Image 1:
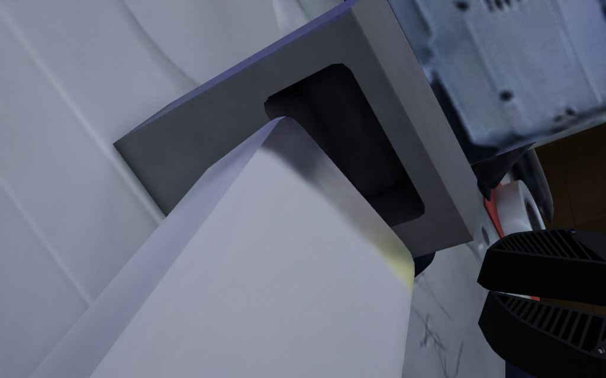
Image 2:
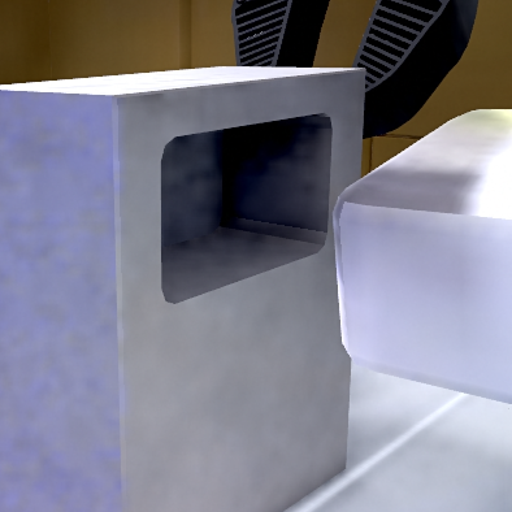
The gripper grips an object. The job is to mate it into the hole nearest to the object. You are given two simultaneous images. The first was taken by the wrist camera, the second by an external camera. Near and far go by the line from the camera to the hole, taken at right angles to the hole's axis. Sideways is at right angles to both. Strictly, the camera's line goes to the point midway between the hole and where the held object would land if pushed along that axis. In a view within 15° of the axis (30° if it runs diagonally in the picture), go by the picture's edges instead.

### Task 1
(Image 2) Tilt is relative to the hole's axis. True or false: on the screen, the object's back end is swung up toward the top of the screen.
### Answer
True
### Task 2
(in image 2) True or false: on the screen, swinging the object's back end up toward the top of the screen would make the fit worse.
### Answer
True
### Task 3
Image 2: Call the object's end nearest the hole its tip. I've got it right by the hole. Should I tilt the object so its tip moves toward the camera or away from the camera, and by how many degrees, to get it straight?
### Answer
Tip away from the camera, 2°
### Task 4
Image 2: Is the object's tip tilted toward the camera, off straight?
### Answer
Yes.
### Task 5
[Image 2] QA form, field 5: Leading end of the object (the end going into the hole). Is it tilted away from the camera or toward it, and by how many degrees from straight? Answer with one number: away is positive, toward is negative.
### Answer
-2°
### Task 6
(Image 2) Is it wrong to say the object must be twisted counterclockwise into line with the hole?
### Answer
Yes
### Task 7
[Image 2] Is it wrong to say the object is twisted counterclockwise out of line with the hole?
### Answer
No
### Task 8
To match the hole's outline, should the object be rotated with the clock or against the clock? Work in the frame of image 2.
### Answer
with
